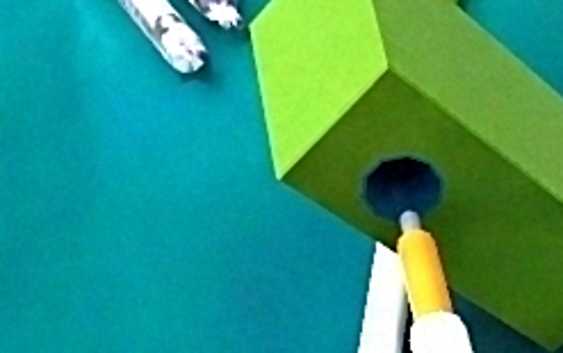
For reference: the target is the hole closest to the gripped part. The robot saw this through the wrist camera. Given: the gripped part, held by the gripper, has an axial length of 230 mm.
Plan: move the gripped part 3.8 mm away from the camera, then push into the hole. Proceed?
Not yet. That move goes the wrong way. Swing the gripped part's tail end 6° away from the camera, pivoting on its leading end. Move the gripped part 3.8 mm toward the camera. Then slide it straight in.
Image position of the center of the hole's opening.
[402, 189]
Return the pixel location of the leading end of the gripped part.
[409, 217]
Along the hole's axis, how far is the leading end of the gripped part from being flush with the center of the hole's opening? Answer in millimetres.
1.5 mm
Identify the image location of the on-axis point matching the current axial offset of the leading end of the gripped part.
[404, 196]
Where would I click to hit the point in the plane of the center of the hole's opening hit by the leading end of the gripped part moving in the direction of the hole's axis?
[407, 210]
